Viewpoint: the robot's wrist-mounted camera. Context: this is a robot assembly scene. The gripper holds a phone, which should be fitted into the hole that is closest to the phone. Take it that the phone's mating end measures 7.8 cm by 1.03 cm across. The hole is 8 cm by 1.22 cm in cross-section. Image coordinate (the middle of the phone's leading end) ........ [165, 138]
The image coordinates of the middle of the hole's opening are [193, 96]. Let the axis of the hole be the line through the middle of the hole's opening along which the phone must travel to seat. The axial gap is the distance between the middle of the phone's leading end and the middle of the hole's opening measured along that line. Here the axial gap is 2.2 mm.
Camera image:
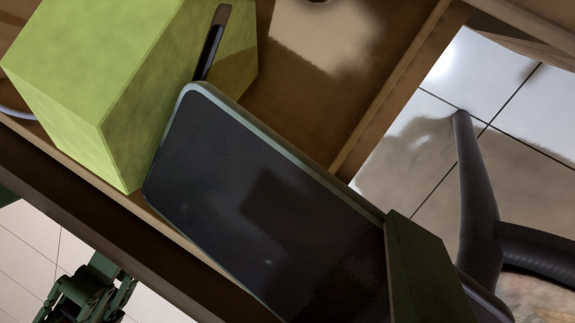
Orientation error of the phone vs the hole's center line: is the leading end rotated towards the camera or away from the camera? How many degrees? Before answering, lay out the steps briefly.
If it were straight, the phone would be seen about 66° from end-on
It's seen about 64° from end-on
Its rear end leans 66 - 64 = 2° towards the camera, so its leading end points away from the camera
Answer: 2° away
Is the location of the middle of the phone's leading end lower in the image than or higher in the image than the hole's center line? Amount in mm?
26.6 mm lower
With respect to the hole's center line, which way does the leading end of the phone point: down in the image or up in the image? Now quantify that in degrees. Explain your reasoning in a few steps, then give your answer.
Leading end at [165, 138]
50 mm back along its center line: [240, 199]
If it were straight, that would be at [246, 191]
The difference has a component of 9.6 px down in the image
At about 2.06 px/mm, that's 9.6 / 2.06 = 4.7 mm
Its rear end leans asin(4.7 / 50) = 5° that way, so its leading end points up in the image
Answer: 5° up
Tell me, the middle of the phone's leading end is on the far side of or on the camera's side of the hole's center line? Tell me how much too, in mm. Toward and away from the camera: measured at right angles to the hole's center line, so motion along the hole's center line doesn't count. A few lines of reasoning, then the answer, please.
Leading end at [165, 138], hole at [193, 96]
Gap along the axis ≈ 2.2 mm
Pushed straight in, it lands at [161, 136]
Its miss has a component of 3.4 px towards the camera
Scale that way ≈ 0.83 px/mm
Offset = 3.4 / 0.83 = 4.1 mm
Answer: 4.1 mm to the camera's side
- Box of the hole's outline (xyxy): [165, 24, 225, 158]
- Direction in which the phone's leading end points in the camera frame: [-0.79, -0.59, 0.17]
